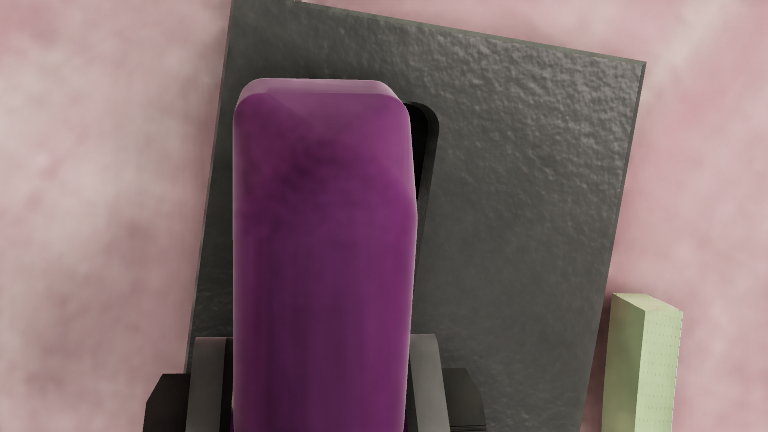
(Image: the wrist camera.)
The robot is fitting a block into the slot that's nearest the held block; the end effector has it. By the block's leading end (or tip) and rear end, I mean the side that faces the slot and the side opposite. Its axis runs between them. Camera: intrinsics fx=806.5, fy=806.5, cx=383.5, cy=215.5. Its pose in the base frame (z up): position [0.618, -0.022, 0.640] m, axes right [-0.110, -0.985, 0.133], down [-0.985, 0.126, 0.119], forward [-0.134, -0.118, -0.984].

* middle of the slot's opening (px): [339, 267]
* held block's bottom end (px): [315, 252]
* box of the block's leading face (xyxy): [238, 75, 398, 408]
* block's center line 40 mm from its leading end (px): [325, 351]
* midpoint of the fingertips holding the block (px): [315, 394]
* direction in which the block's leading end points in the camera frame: [-0.11, -0.30, 0.95]
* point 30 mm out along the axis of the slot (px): [353, 301]
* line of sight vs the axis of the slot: 11°
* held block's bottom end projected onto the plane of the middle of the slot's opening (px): [313, 246]

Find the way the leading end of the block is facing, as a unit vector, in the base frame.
[0.18, -0.04, -0.98]

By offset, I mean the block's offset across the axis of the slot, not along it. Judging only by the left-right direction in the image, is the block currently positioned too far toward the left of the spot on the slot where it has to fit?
Yes

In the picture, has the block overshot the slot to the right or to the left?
It has overshot to the left.

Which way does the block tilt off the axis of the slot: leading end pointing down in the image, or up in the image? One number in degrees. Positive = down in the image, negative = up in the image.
-10

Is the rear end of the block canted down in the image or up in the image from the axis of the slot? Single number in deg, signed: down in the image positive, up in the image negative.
10

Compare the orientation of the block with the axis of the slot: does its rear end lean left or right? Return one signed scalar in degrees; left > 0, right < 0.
1

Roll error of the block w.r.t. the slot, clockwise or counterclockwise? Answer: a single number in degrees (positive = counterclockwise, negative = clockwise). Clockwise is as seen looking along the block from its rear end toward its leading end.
7

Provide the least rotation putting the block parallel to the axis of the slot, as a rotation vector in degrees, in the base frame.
[2, 10, 0]

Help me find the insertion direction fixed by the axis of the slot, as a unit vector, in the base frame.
[0.00, 0.00, -1.00]

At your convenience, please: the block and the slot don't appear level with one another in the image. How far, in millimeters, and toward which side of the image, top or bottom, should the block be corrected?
Toward the bottom, 4.1 mm

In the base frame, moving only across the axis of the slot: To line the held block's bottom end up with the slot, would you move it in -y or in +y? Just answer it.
-y

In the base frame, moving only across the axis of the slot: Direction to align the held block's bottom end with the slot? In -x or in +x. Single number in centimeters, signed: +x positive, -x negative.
-0.46
